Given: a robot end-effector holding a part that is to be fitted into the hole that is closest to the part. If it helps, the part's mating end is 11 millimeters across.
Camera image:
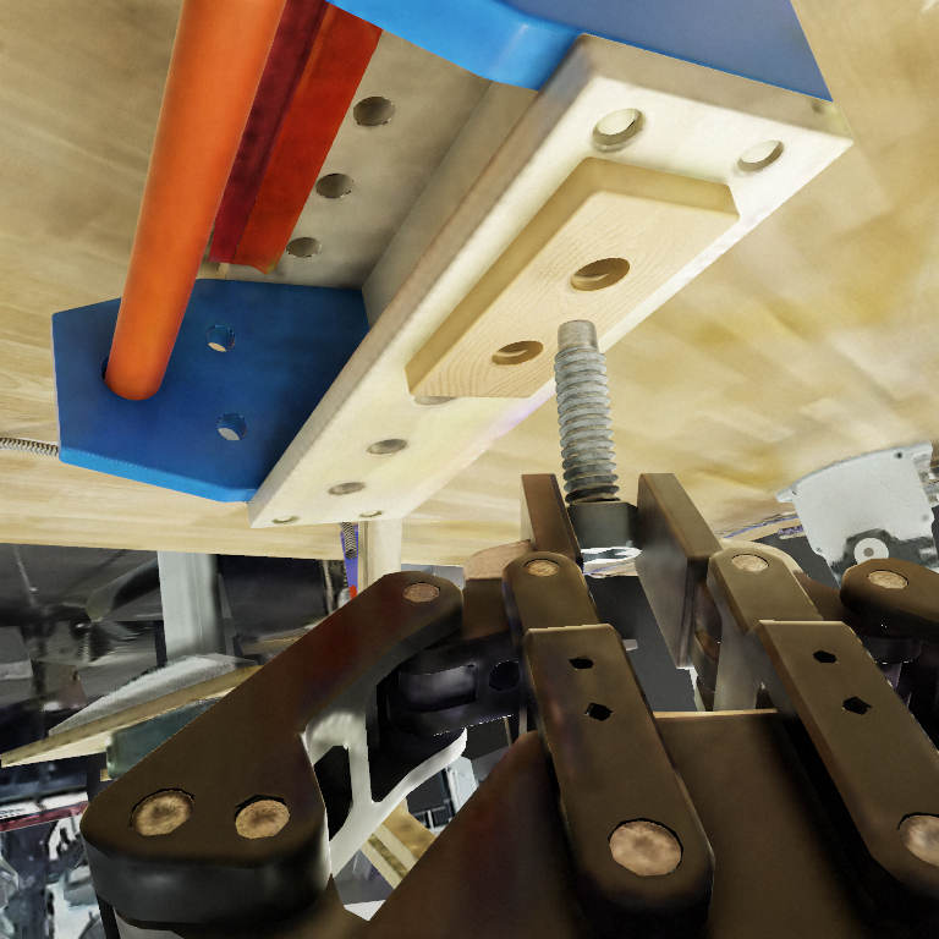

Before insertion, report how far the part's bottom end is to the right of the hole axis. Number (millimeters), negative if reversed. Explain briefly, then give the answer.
Leading end at [576, 326], hole at [600, 275]
Gap along the axis ≈ 11.2 mm
Pushed straight in, it lands at [563, 282]
Its miss has a component of 37.3 px to the left
Scale that way ≈ 4.56 px/mm
Offset = 37.3 / 4.56 = 8.2 mm
Answer: -8.2
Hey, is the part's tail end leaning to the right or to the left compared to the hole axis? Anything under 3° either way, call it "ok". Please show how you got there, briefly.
Leading end at [576, 326]
50 mm back along its center line: [597, 551]
If it were straight, that would be at [637, 544]
The difference has a component of 40.7 px to the left
At about 5.0 px/mm, that's 40.7 / 5.0 = 8.1 mm
Its tail end leans asin(8.1 / 50) = 9° that way, so its leading end points to the right
Answer: left
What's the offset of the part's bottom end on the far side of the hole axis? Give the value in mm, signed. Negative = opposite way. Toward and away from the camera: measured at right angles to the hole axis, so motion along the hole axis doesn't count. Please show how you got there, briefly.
Leading end at [576, 326], hole at [600, 275]
Gap along the axis ≈ 11.2 mm
Pushed straight in, it lands at [563, 282]
Its miss has a component of 5.1 px nearer to the camera
Scale that way ≈ 2.14 px/mm
Offset = 5.1 / 2.14 = 2.4 mm
Answer: -2.4
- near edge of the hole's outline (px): [596, 261]
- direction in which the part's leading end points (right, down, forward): [-0.05, -0.96, 0.28]
